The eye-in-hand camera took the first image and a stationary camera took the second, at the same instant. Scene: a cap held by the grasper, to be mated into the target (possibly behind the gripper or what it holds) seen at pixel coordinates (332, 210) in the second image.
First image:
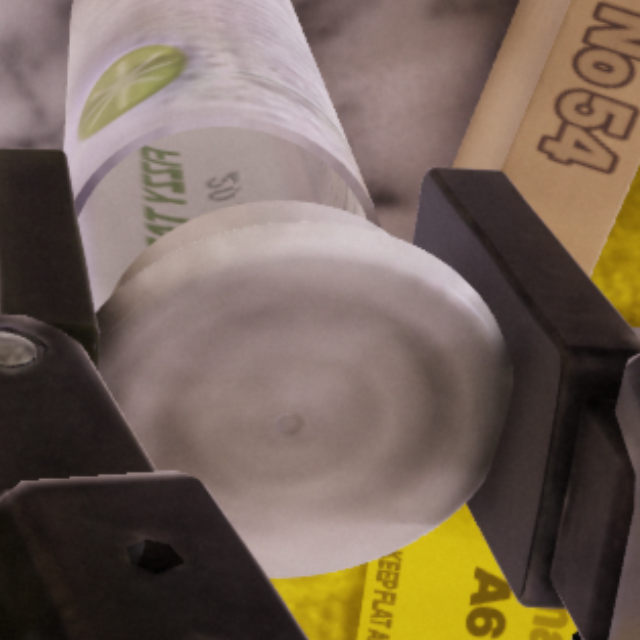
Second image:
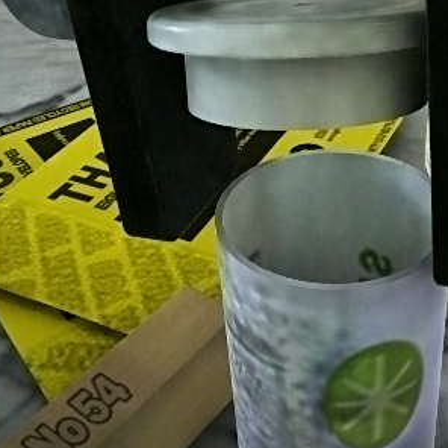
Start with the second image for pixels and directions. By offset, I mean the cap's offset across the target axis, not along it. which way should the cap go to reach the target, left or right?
right
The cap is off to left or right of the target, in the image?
Left
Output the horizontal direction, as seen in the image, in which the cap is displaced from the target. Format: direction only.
left
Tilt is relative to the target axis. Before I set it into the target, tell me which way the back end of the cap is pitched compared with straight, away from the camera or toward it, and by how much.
Away from the camera by 15°
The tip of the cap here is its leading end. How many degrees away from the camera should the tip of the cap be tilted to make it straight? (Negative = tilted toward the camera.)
15°
